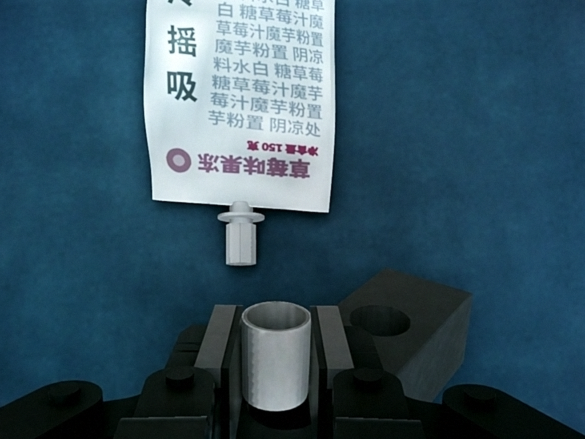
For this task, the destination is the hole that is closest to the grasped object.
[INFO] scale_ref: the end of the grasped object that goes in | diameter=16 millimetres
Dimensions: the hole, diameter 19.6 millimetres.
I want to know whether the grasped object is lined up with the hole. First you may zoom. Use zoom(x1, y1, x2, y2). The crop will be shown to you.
zoom(180, 239, 380, 439)
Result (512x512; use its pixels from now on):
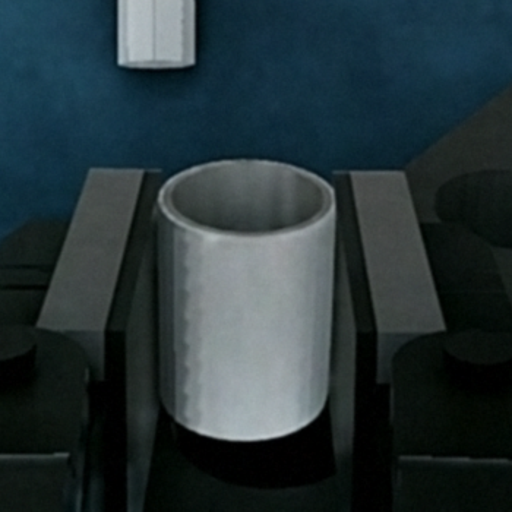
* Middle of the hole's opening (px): (269, 423)
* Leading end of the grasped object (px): (243, 394)
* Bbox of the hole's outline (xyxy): [171, 364, 367, 488]
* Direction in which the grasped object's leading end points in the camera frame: [-0.03, 0.95, 0.30]
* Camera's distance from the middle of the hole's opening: 17.6 cm
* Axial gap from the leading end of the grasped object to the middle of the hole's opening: 9.6 mm
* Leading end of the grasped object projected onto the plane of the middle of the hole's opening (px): (241, 477)
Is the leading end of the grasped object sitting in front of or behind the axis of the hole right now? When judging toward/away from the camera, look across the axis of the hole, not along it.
In front
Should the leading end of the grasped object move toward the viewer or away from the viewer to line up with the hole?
Away
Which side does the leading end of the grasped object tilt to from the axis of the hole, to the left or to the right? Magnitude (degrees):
0°
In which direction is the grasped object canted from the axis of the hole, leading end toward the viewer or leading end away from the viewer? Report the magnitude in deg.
Toward, 4°
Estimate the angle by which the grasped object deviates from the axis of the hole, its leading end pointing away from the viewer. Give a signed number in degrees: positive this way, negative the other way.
-4
